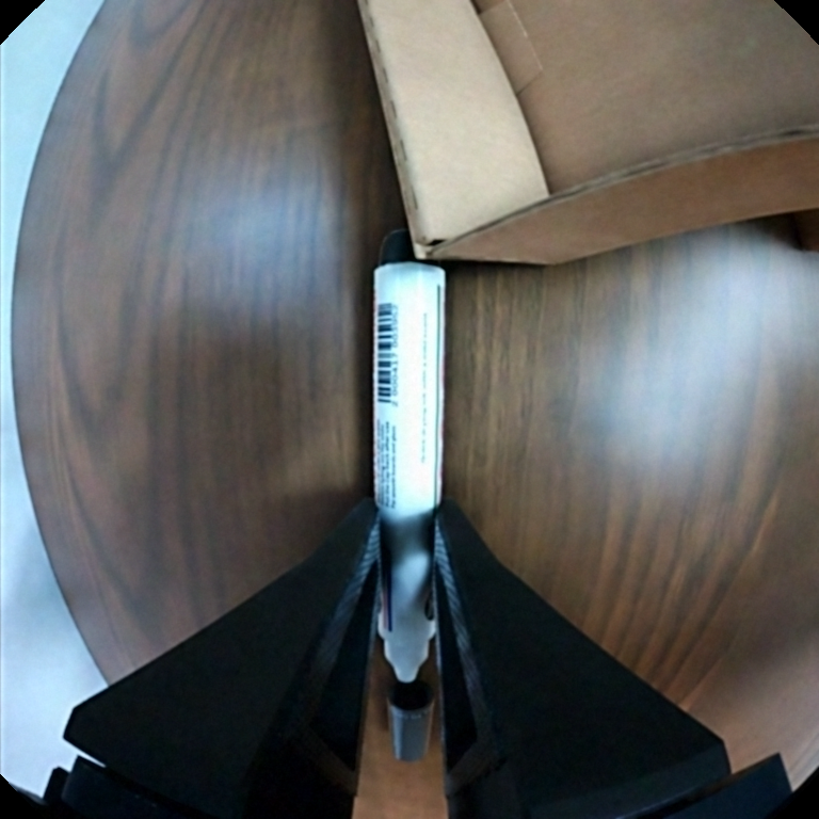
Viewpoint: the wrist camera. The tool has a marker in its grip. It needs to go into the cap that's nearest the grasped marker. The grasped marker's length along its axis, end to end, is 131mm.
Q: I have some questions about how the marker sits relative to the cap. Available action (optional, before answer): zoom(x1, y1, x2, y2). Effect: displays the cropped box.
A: zoom(360, 620, 480, 740)
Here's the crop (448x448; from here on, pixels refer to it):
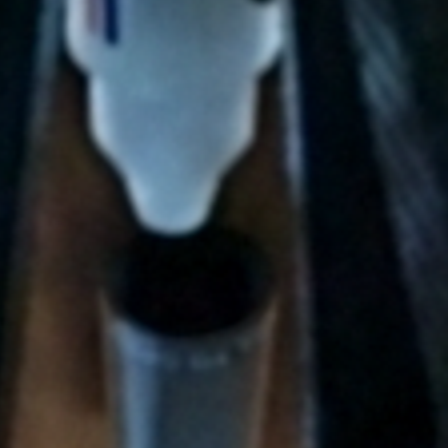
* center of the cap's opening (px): (189, 278)
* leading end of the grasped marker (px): (172, 255)
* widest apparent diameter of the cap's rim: 154 px
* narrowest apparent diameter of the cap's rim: 107 px
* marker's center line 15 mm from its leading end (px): (173, 143)
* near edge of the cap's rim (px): (188, 333)
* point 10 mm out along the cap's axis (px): (190, 209)
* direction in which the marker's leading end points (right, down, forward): [-0.01, 0.99, 0.13]
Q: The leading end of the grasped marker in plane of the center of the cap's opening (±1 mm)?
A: no
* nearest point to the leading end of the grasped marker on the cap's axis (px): (189, 251)
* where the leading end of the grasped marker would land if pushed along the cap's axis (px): (171, 281)
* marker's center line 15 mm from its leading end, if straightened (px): (173, 144)
